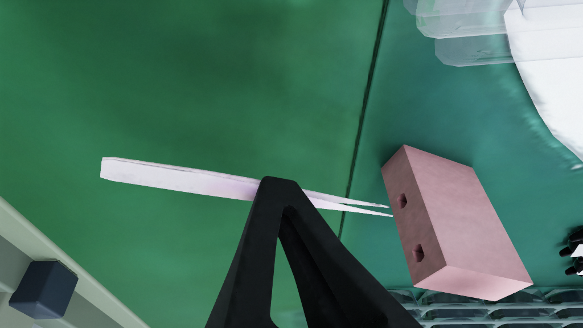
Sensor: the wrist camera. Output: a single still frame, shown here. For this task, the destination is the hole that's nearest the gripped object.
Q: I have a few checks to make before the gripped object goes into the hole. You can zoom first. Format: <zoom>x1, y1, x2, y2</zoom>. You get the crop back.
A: <zoom>340, 160, 440, 260</zoom>
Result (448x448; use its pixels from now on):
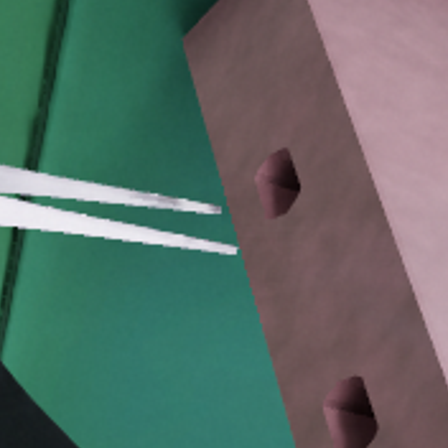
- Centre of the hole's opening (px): [277, 184]
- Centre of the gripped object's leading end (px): [226, 229]
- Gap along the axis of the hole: 6.6 mm
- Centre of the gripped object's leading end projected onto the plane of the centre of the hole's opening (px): [277, 242]
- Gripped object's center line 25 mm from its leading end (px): [31, 199]
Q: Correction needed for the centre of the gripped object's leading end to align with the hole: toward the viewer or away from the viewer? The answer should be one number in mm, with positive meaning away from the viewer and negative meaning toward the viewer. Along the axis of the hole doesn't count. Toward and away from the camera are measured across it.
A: 2.3
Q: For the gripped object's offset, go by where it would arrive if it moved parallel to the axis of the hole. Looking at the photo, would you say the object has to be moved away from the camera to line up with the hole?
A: Yes
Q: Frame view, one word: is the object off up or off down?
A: down
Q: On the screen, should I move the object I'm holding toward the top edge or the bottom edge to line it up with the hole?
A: top
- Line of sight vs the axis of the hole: 52 degrees
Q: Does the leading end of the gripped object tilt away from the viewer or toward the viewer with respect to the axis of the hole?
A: Away
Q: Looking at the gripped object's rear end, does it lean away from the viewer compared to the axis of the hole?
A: No
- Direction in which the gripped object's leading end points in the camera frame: [0.89, 0.18, 0.41]
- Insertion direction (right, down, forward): [0.91, 0.26, 0.32]
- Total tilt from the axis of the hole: 7 degrees
